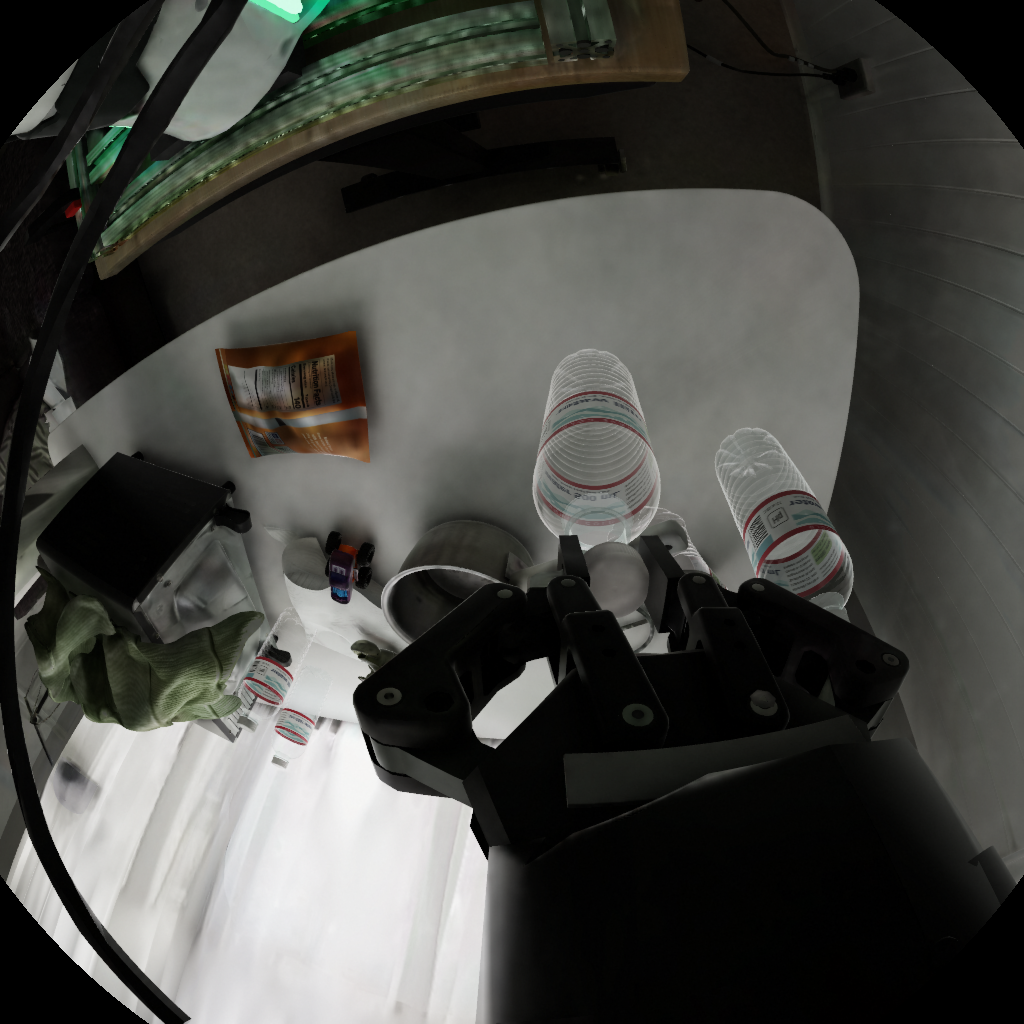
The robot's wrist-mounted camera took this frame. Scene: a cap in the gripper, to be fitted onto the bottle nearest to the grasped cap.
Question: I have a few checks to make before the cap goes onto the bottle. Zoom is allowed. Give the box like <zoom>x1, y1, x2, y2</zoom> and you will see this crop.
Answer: <zoom>500, 480, 640, 620</zoom>
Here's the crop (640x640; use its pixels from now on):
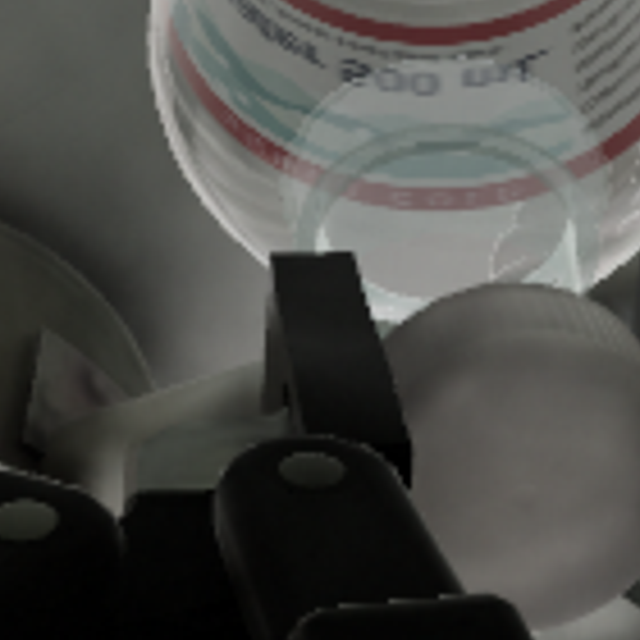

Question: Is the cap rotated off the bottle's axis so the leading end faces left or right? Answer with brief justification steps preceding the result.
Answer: Leading end at [501, 434]
10 mm back along its center line: [524, 491]
If it were straight, that would be at [504, 523]
The difference has a component of 19.4 px right
At about 12.55 px/mm, that's 19.4 / 12.55 = 1.5 mm
Its tail end leans asin(1.5 / 10) = 9° that way, so its leading end points left
Final answer: left

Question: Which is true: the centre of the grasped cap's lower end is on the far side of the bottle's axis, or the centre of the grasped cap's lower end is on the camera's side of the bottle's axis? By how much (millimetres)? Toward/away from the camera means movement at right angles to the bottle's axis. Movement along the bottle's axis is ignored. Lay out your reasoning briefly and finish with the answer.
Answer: Leading end at [501, 434], bottle at [446, 255]
Gap along the axis ≈ 22.1 mm
Pushed straight on, it lands at [494, 261]
Its miss has a component of 7.6 px away from the camera
Scale that way ≈ 8.31 px/mm
Offset = 7.6 / 8.31 = 0.9 mm
Final answer: far side, 0.9 mm

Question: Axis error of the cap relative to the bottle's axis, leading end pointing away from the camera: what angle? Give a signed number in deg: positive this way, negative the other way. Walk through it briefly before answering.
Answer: Leading end at [501, 434]
10 mm back along its center line: [524, 491]
If it were straight, that would be at [504, 523]
The difference has a component of 26.3 px towards the camera
At about 8.46 px/mm, that's 26.3 / 8.46 = 3.1 mm
Its tail end leans asin(3.1 / 10) = 18° that way, so its leading end points away from the camera
Final answer: 18

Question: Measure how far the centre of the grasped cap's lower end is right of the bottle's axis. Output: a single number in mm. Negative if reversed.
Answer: 4.4

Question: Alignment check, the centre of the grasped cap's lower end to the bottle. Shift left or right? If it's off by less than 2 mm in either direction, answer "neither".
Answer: left
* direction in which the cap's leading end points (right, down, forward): [0.03, -0.31, 0.95]
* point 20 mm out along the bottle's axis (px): [449, 410]
